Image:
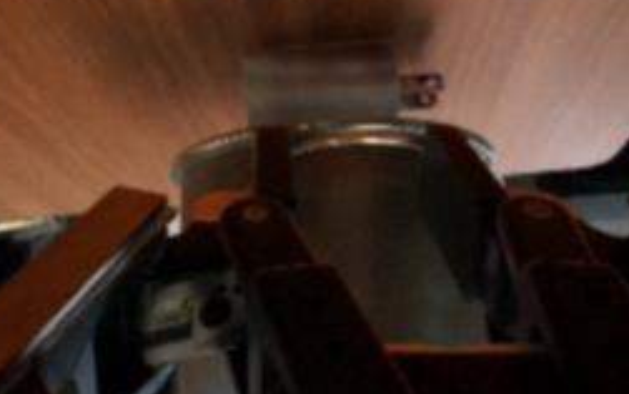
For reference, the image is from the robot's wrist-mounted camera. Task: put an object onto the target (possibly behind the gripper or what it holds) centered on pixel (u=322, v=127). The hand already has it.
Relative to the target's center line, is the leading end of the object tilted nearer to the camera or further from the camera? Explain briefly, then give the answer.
If it were straight, the object would be seen about 71° from end-on
It's seen about 76° from end-on
Its rear end leans 76 - 71 = 5° further from the camera, so its leading end points nearer to the camera
=> Nearer
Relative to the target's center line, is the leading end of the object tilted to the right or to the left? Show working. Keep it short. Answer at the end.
Leading end at (328, 166)
20 mm back along its center line: (332, 232)
If it were straight, that would be at (335, 231)
The difference has a component of 2.4 px to the left
At about 3.43 px/mm, that's 2.4 / 3.43 = 0.7 mm
Its rear end leans asin(0.7 / 20) = 2° that way, so its leading end points to the right
=> Right
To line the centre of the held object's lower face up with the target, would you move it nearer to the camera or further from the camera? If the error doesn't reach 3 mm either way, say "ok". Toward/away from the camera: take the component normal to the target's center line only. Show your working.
Leading end at (328, 166), target at (322, 127)
Gap along the axis ≈ 15.3 mm
Pushed straight on, it lands at (323, 119)
Its miss has a component of 7.2 px nearer to the camera
Scale that way ≈ 1.19 px/mm
Offset = 7.2 / 1.19 = 6.1 mm
=> Further
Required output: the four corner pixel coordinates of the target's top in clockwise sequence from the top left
(244, 114), (402, 102), (392, 139), (251, 149)
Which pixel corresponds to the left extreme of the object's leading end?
(169, 175)
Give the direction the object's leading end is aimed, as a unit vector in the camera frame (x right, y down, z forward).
[-0.03, -0.92, 0.39]
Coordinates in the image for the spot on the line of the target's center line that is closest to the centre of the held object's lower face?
(327, 172)
